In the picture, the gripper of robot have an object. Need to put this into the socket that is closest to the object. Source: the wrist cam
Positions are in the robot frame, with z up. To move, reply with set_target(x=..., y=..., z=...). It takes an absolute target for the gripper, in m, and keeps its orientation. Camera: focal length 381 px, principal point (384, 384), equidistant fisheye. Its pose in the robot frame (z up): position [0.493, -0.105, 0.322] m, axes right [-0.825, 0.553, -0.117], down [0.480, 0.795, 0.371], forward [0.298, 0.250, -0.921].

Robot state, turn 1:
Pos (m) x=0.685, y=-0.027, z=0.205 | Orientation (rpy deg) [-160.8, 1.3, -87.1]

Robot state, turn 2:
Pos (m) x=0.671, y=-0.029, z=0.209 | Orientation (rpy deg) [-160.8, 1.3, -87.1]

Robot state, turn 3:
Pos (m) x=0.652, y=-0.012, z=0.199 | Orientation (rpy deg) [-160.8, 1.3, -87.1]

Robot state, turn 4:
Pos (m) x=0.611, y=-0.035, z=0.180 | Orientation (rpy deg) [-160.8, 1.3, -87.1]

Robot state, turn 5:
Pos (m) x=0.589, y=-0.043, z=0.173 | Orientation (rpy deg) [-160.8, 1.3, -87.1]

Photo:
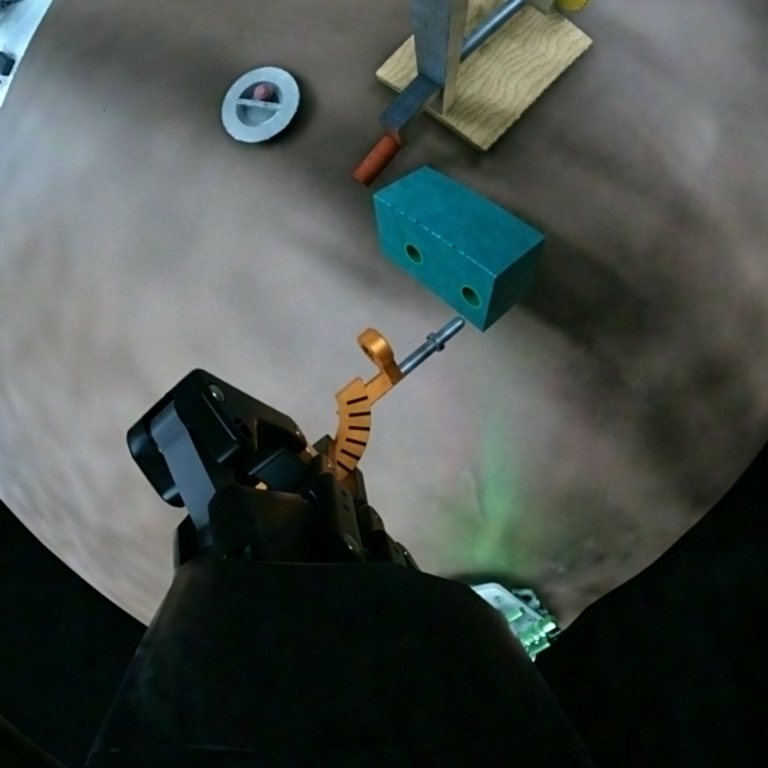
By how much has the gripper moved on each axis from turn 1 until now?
x=-0.096, y=-0.016, z=-0.032

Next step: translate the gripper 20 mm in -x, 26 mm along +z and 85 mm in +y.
set_target(x=0.569, y=0.042, z=0.199)

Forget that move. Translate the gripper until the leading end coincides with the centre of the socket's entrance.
set_target(x=0.579, y=-0.049, z=0.162)
